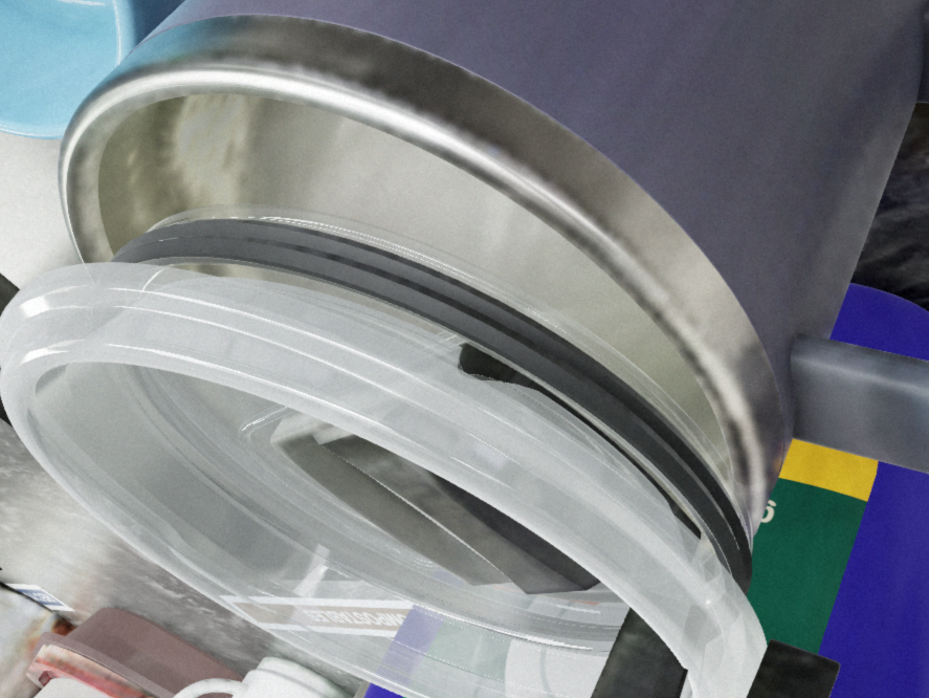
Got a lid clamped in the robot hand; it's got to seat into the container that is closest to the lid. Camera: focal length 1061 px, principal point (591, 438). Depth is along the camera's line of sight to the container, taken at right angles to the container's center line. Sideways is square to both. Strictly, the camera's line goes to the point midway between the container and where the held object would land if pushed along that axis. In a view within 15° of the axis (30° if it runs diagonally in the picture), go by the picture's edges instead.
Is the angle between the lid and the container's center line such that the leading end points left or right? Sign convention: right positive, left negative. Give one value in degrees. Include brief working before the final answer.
Leading end at (434, 448)
10 mm back along its center line: (396, 519)
If it were straight, that would be at (393, 516)
The difference has a component of 4.0 px right
At about 8.87 px/mm, that's 4.0 / 8.87 = 0.5 mm
Its back end leans asin(0.5 / 10) = 3° that way, so its leading end points left
Answer: -3
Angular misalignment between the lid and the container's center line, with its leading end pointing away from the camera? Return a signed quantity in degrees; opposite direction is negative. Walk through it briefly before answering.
If it were straight, the lid would be seen about 64° from end-on
It's seen about 66° from end-on
Its back end leans 66 - 64 = 2° away from the camera, so its leading end points towards the camera
Answer: -2
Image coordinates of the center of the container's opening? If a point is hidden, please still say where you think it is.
(397, 398)
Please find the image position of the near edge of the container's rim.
(507, 199)
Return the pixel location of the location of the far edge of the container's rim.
(336, 509)
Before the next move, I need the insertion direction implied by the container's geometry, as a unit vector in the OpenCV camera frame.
[0.39, -0.77, 0.51]
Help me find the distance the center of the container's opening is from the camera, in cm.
12.8 cm
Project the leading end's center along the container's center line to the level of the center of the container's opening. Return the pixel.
(447, 427)
